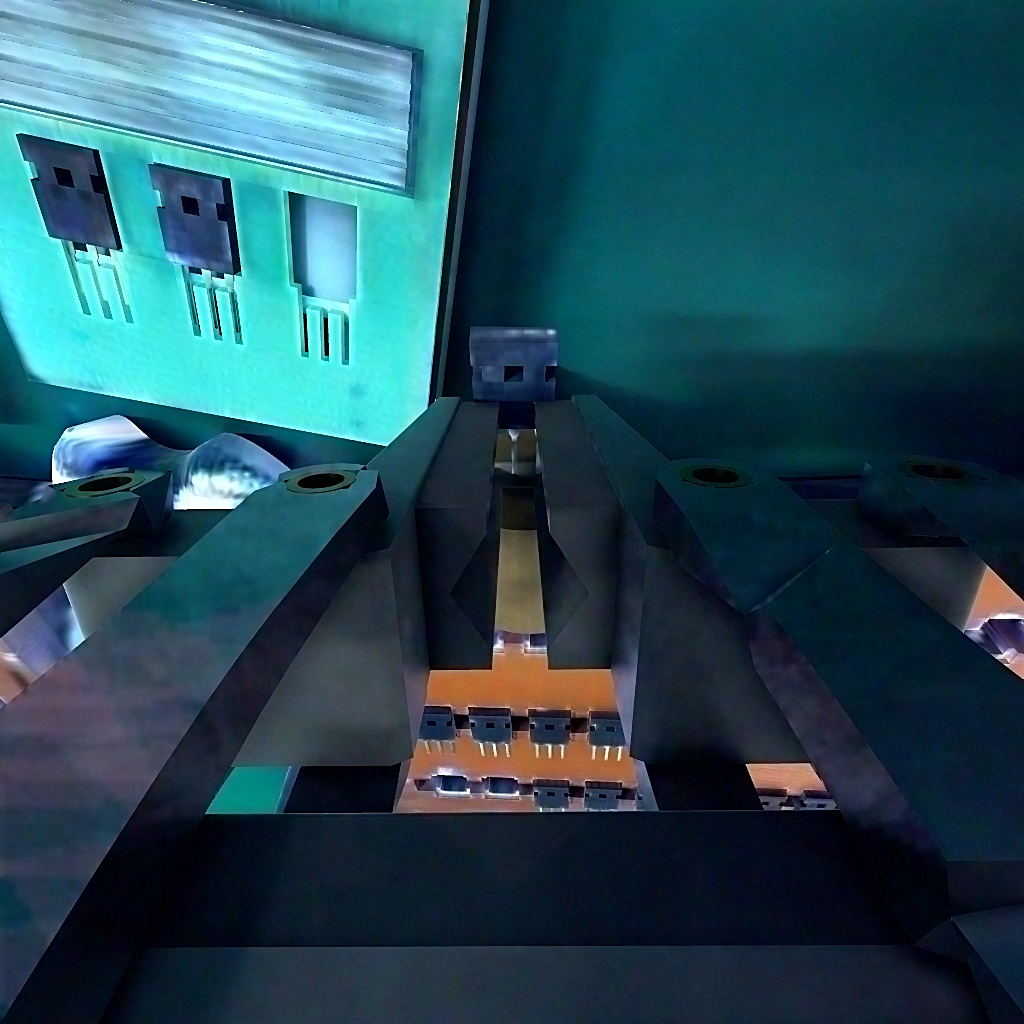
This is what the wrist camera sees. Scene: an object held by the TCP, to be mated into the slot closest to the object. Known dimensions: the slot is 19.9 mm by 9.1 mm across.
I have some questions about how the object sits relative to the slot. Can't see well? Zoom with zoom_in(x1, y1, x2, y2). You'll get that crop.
zoom_in(350, 250, 650, 550)
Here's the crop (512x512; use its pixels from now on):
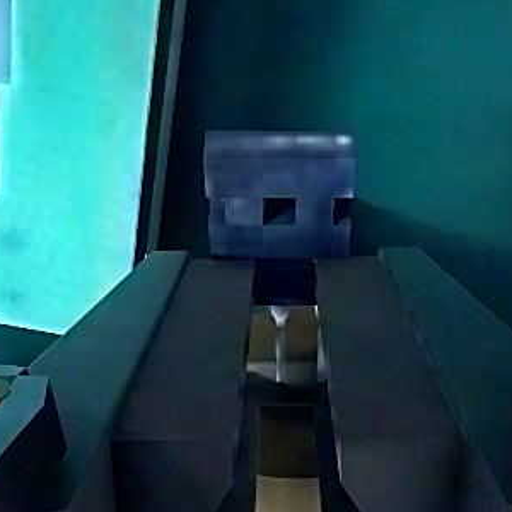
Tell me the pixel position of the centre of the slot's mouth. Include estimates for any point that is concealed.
(302,383)
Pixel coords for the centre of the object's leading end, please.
(280,380)
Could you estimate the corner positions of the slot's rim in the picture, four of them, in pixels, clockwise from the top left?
(235,364), (373,365), (374,403), (228,402)
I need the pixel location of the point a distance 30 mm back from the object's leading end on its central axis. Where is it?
(279,196)
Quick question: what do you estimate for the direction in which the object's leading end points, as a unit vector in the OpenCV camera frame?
[0.01, 0.62, 0.78]
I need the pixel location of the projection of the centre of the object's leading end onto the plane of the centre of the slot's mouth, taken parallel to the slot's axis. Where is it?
(281,396)
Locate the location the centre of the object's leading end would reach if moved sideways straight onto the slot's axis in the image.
(302,367)
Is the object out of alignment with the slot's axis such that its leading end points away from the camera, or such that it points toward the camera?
away
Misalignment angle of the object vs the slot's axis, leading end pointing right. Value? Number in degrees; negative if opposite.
-1
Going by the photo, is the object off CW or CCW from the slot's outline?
It's off 2° CCW.
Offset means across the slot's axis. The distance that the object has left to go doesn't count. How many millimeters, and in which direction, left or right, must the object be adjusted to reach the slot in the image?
3.0 mm, right
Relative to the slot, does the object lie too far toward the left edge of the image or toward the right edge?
It lies too far toward the left edge.
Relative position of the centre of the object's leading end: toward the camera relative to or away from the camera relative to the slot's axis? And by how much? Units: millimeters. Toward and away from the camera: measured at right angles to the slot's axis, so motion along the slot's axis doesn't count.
toward, 3.0 mm
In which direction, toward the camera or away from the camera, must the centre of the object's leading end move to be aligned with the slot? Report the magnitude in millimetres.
away, 3.0 mm
